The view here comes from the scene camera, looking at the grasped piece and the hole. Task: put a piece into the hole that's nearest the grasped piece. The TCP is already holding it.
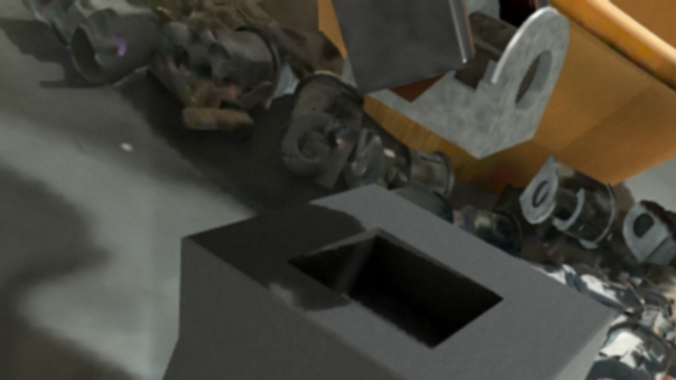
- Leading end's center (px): (441, 110)
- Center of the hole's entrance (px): (400, 280)
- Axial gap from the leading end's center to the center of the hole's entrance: 35.6 mm
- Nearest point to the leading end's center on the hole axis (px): (436, 134)
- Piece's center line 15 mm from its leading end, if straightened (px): (458, 43)
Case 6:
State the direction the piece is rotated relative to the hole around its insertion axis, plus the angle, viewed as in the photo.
counterclockwise, 3°
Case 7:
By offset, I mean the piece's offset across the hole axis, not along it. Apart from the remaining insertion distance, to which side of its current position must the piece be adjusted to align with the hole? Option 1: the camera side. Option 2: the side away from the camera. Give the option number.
1
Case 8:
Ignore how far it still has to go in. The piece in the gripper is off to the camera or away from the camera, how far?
Away from the camera, 18.6 mm.
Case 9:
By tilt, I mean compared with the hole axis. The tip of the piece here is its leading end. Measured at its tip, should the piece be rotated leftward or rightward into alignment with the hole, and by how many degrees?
Rightward, 4°
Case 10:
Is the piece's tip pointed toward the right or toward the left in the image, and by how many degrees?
Toward the left, 4°
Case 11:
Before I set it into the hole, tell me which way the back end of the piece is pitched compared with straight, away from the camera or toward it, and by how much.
Toward the camera by 3°
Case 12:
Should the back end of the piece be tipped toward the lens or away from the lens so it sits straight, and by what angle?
Away from the lens, 3°
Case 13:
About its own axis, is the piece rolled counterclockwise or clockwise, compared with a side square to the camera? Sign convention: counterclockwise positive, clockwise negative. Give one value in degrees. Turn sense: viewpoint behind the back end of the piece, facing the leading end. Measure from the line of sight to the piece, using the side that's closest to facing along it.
-27
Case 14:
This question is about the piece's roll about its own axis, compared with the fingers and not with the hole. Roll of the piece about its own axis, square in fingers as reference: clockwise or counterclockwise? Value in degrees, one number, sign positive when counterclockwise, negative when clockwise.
2
